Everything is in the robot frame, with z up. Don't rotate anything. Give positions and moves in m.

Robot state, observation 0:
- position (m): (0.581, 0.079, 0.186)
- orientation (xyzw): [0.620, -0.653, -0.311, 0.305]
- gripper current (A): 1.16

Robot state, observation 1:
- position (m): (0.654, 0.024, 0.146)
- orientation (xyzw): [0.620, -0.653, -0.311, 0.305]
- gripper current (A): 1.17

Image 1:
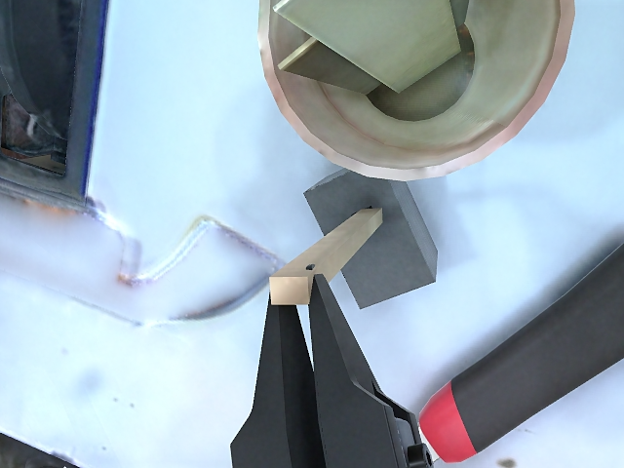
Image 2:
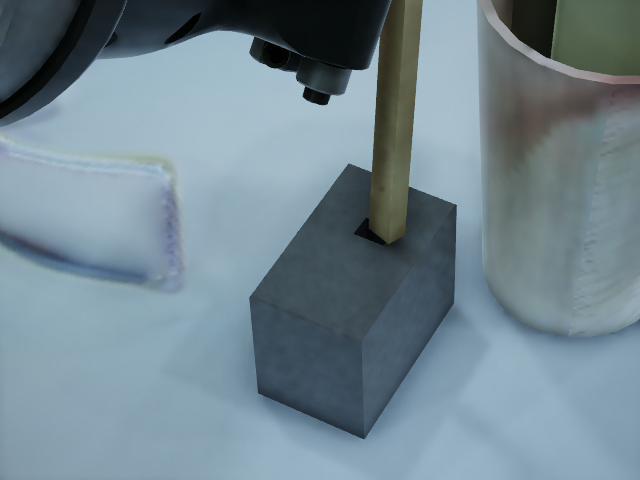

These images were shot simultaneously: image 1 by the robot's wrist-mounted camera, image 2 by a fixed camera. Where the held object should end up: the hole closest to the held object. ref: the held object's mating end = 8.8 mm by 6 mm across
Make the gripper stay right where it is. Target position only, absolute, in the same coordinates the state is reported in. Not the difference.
(0.654, 0.024, 0.146)
